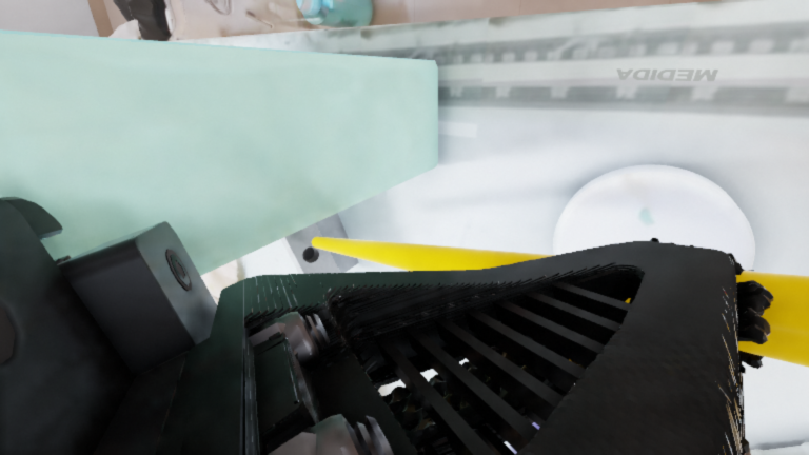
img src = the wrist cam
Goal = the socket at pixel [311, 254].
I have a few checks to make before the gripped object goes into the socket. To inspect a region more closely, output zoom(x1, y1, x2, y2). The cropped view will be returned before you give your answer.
zoom(250, 190, 360, 300)
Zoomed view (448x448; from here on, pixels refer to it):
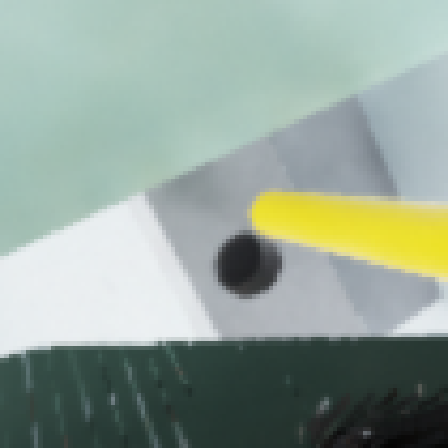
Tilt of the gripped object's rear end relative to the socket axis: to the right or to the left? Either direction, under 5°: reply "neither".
right
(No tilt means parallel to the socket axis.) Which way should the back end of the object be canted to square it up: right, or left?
It should be canted left.
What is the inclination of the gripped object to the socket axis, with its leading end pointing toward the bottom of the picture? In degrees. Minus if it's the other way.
-0.7
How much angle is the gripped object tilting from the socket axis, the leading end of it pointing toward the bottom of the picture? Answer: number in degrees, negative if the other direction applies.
-0.7
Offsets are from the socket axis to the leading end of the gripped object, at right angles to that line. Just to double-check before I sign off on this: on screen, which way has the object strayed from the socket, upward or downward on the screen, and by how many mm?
Upward, 8.5 mm
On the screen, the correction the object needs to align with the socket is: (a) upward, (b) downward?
(b) downward
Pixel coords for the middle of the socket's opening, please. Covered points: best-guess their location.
x=248, y=264
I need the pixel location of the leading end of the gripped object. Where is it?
x=272, y=213
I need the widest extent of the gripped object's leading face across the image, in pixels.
46 px
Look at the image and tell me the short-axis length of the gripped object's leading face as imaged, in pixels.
43 px
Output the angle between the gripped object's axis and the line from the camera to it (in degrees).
23.5°
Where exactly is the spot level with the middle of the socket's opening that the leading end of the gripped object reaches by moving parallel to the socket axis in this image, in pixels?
x=249, y=206
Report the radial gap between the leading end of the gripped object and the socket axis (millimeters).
8.5 mm
